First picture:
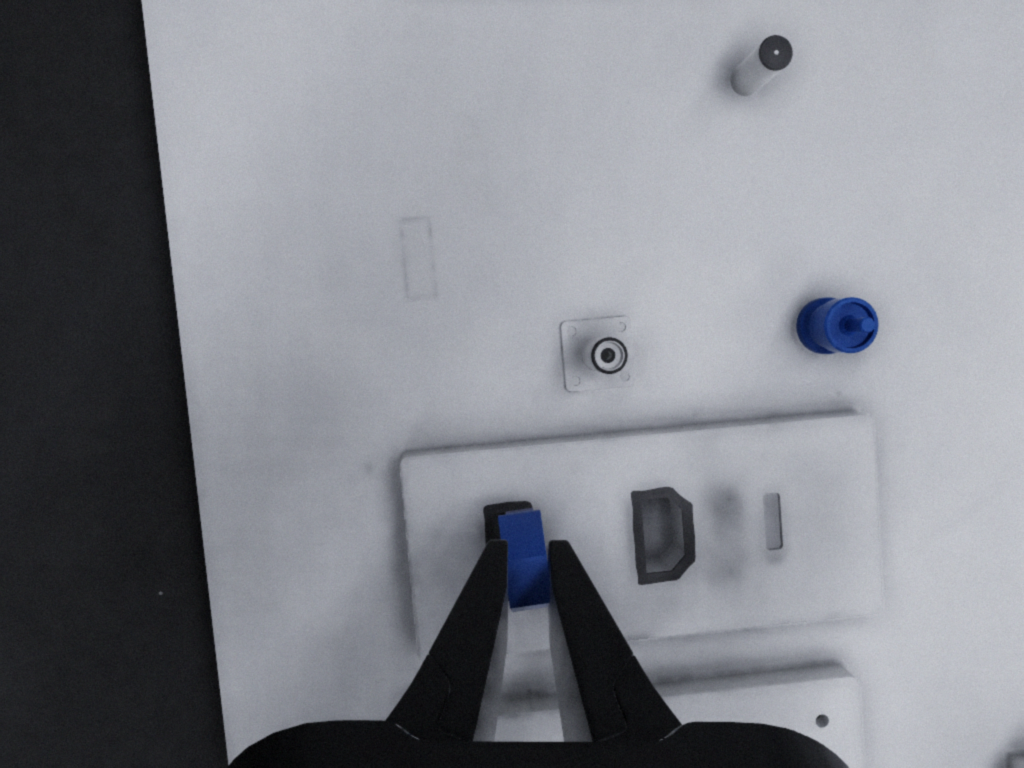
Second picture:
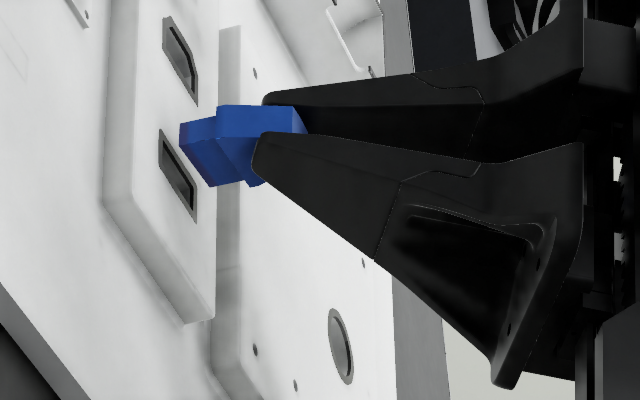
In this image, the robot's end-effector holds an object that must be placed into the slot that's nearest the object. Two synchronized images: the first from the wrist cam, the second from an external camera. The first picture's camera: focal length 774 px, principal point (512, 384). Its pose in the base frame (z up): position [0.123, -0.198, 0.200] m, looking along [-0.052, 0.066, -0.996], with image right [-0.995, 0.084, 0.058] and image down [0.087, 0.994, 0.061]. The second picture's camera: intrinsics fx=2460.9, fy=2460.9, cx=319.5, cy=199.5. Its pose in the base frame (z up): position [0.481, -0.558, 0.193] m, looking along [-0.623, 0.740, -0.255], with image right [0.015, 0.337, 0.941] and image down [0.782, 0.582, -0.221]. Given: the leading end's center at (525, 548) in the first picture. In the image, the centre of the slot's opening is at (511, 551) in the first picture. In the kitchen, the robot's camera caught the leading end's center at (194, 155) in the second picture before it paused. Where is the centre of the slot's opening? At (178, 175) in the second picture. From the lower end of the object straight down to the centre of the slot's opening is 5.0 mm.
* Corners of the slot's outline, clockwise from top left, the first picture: (492, 513), (523, 510), (530, 589), (499, 592)
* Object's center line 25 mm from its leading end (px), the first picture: (527, 579)
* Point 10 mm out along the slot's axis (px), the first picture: (513, 563)
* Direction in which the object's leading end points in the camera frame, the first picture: [0.00, -0.04, 1.00]
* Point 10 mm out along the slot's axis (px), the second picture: (217, 166)
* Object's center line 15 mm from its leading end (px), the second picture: (254, 143)
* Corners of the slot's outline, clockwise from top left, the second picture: (162, 138), (193, 187), (193, 212), (161, 163)
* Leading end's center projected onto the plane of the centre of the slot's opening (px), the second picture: (175, 160)
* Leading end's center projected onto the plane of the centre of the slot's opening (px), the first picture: (523, 542)

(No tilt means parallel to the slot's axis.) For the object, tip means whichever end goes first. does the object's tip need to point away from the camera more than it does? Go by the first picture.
no

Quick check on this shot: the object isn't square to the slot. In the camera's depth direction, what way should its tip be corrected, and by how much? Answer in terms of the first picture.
Toward the camera, 2°

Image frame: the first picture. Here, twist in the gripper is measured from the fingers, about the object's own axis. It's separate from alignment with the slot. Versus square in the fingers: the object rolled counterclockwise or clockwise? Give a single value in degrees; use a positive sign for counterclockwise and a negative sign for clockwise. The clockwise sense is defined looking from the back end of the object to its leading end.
9

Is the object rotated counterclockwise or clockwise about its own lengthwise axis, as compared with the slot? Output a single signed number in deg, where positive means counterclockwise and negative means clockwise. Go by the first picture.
4

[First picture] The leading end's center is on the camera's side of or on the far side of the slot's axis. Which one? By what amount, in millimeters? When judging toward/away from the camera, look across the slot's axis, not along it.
Camera's side, 1 mm

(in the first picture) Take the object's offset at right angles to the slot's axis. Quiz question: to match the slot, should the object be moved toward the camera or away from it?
Away from it

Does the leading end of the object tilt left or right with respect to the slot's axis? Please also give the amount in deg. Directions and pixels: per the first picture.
Right, 3°

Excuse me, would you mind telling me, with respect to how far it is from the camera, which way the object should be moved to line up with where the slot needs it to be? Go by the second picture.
Nearer the camera

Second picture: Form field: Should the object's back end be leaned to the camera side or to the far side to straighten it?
The back end should be leaned 3° to the far side.

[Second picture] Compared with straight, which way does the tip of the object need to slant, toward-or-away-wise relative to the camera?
Toward the camera
